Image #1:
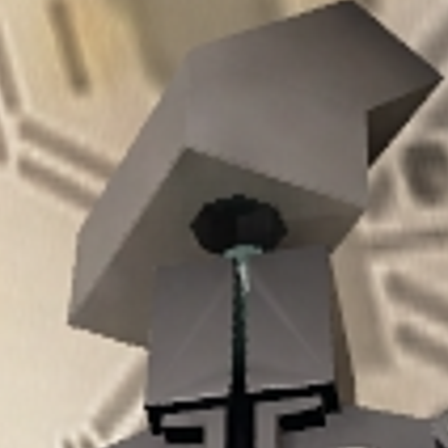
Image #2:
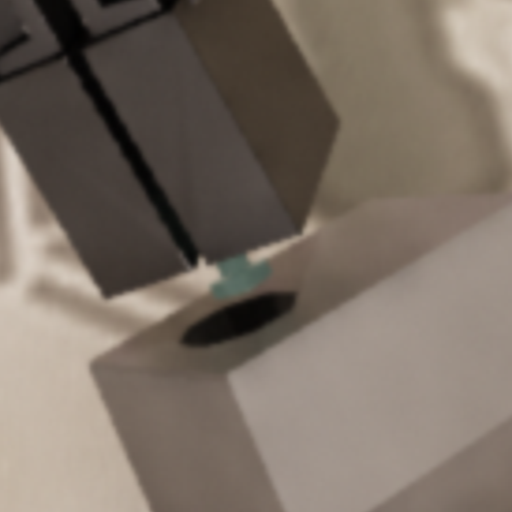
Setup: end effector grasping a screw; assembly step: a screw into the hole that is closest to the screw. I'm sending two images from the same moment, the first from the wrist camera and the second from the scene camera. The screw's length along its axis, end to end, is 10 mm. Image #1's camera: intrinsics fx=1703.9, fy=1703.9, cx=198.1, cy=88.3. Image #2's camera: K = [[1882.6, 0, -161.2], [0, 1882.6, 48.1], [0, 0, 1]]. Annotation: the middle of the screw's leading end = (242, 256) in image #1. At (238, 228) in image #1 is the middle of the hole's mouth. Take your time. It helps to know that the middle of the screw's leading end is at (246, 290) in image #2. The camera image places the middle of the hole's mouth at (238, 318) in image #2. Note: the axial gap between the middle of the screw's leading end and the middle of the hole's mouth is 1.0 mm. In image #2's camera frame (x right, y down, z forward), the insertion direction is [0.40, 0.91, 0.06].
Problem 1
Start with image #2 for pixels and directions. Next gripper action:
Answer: Tilt the screw's rear end 4° right and 8° towards the camera, pivoting on its leading end. Shift the screw 2.7 mm towards the camera. Then push it straight in.
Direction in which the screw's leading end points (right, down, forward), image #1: [-0.10, -0.74, 0.67]
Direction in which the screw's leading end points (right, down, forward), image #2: [0.44, 0.89, -0.09]
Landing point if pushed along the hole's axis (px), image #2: (252, 303)
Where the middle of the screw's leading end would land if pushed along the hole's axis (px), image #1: (242, 249)

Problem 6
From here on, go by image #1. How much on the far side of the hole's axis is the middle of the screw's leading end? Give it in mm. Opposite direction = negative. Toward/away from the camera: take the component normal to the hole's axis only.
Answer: 3.0

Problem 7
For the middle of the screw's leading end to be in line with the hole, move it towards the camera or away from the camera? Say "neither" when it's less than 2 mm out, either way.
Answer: Towards
